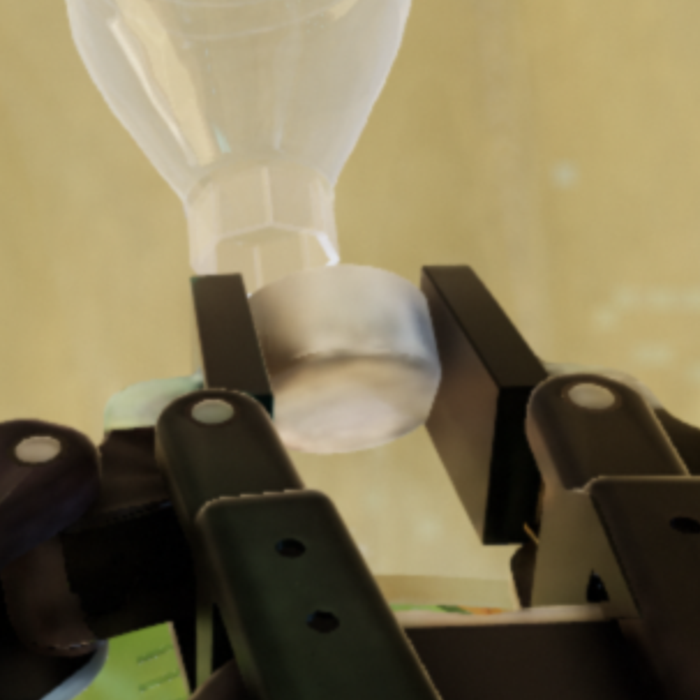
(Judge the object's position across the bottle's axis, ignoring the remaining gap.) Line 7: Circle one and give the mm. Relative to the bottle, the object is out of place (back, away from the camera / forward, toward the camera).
Forward, toward the camera, 9.5 mm
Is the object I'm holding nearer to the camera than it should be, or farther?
It's nearer than it should be.
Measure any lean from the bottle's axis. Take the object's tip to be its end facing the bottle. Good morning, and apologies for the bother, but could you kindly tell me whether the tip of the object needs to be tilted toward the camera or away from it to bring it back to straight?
Toward
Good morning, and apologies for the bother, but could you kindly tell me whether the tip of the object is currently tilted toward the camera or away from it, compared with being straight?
Away
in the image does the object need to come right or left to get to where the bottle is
left
